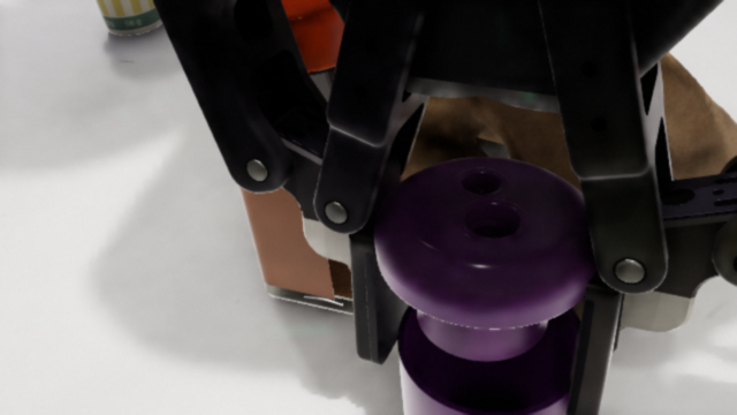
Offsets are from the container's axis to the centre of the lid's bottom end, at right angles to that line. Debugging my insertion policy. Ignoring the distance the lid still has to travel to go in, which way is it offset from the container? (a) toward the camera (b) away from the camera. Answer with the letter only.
b
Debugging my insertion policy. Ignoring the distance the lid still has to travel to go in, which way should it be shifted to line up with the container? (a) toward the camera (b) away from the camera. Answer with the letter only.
a
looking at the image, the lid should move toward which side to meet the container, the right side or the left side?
the right side
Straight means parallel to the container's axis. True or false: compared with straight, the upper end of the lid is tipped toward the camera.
False
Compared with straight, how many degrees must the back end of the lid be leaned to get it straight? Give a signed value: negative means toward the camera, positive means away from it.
-4°
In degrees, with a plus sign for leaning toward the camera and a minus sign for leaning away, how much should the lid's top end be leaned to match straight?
+4°
